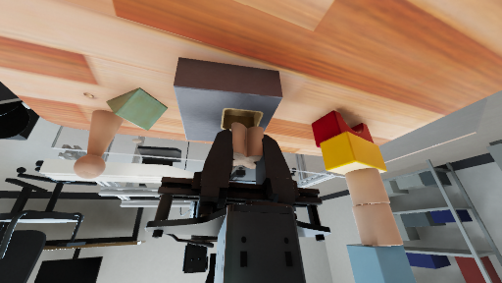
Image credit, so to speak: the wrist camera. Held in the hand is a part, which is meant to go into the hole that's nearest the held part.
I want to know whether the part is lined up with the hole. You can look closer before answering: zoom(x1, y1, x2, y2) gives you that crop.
zoom(190, 80, 290, 180)
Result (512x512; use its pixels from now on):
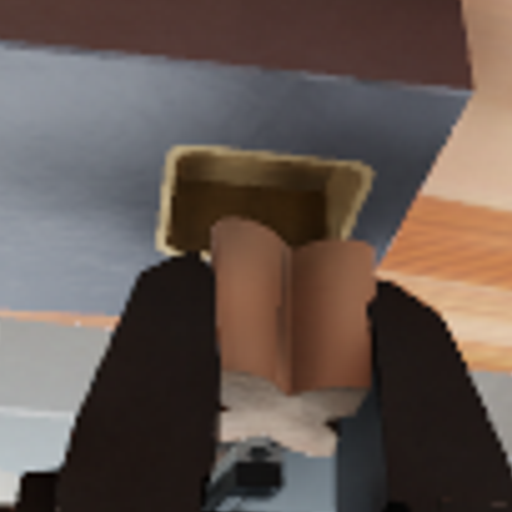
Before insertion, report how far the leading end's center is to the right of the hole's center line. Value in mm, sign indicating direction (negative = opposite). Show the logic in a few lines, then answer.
Leading end at [280, 274], hole at [261, 212]
Gap along the axis ≈ 8.2 mm
Pushed straight in, it lands at [278, 230]
Its miss has a component of 17.2 px to the right
Scale that way ≈ 6.27 px/mm
Offset = 17.2 / 6.27 = 2.7 mm
So: 2.7
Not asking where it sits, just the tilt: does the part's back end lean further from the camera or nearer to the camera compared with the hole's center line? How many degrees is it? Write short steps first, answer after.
If it were straight, the part would be seen about 61° from end-on
It's seen about 57° from end-on
Its back end leans 61 - 57 = 4° nearer to the camera, so its leading end points further from the camera
So: 4° nearer
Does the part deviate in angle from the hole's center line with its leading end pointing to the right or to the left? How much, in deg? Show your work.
Leading end at [280, 274]
20 mm back along its center line: [278, 388]
If it were straight, that would be at [283, 392]
The difference has a component of 5.4 px to the left
At about 6.76 px/mm, that's 5.4 / 6.76 = 0.8 mm
Its back end leans asin(0.8 / 20) = 2° that way, so its leading end points to the right
So: 2° right
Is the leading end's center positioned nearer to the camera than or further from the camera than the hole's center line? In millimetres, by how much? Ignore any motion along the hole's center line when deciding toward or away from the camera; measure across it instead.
5.3 mm further
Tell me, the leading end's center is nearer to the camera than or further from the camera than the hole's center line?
Further
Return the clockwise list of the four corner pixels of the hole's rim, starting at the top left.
[177, 149], [372, 167], [328, 263], [164, 253]
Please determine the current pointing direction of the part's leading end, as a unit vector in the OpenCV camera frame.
[0.00, -0.86, 0.51]
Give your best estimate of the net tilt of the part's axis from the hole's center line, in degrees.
5
